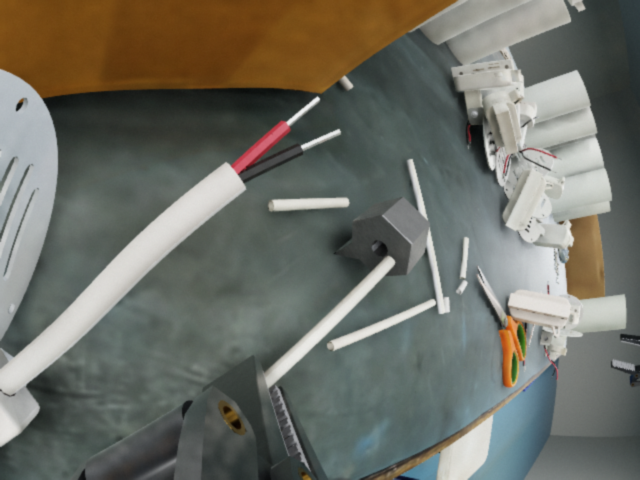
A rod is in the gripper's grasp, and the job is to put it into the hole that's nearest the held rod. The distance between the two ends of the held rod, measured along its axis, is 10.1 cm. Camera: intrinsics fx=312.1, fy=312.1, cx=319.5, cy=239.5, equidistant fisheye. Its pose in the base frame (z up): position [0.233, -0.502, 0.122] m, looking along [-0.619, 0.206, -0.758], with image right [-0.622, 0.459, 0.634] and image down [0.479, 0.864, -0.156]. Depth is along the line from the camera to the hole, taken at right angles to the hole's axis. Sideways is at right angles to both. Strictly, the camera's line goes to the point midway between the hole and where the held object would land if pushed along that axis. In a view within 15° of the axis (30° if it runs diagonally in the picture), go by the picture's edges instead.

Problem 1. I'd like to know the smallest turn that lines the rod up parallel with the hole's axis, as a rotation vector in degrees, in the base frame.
[0, -10, -4]
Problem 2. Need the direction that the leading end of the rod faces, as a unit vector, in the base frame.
[-0.98, -0.08, 0.18]
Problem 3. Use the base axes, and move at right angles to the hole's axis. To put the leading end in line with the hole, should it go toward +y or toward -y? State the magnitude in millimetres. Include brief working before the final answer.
Move to the right ≈ -7.2 mm, along [0.00, 0.88, 0.48]
Move away from the viewer ≈ 0.6 mm, along [0.00, 0.48, -0.88]
y: -7.2 × 0.88 + 0.6 × 0.48 = -6.0 mm
Answer: -y, 6.0 mm
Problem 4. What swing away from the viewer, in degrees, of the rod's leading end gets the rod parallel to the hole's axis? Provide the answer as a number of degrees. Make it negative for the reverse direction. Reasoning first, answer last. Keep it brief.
Leading end at x=390, y=260
50 mm back along its center line: x=311, y=339
If it were straight, that would be at x=320, y=335
The difference has a component of 11.6 px away from the viewer
At about 1.19 px/mm, that's 11.6 / 1.19 = 9.7 mm
Its back end leans asin(9.7 / 50) = 11° that way, so its leading end points toward the viewer
Answer: 11
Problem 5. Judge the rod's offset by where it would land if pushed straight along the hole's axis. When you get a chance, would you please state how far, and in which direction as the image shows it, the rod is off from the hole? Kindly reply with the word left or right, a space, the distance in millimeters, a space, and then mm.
right 7.2 mm
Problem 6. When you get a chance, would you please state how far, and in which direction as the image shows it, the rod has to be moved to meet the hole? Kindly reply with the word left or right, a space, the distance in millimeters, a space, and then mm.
left 7.2 mm
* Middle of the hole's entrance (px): x=379, y=248
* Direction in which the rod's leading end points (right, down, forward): [0.69, -0.56, 0.46]
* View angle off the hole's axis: 45 degrees
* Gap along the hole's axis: 1.4 mm
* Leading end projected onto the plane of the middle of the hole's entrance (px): x=391, y=258
